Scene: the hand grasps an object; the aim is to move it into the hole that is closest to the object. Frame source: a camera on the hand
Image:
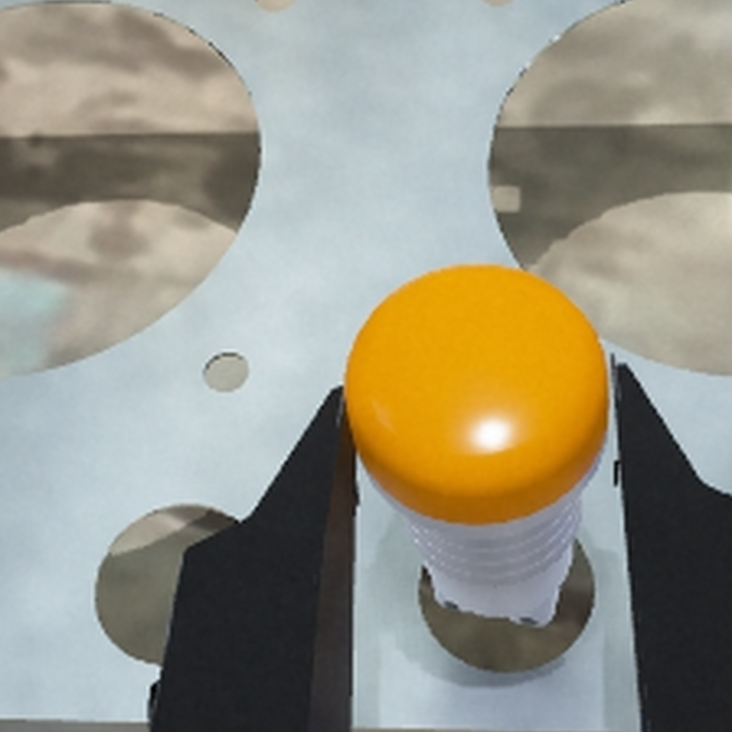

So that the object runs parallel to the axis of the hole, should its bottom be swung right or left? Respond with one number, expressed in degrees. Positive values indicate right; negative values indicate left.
0
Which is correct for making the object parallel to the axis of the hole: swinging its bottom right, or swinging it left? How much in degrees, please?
0 degrees
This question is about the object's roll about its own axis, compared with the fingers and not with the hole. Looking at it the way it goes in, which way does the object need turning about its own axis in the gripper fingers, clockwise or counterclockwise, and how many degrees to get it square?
15° counterclockwise
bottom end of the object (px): (502, 578)
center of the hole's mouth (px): (506, 587)
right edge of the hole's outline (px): (594, 577)
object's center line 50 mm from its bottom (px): (472, 358)
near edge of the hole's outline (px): (516, 672)
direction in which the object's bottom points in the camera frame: [0.12, 0.66, 0.74]
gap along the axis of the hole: 3 mm
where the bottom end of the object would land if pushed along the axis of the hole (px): (503, 588)
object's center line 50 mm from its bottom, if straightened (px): (475, 354)
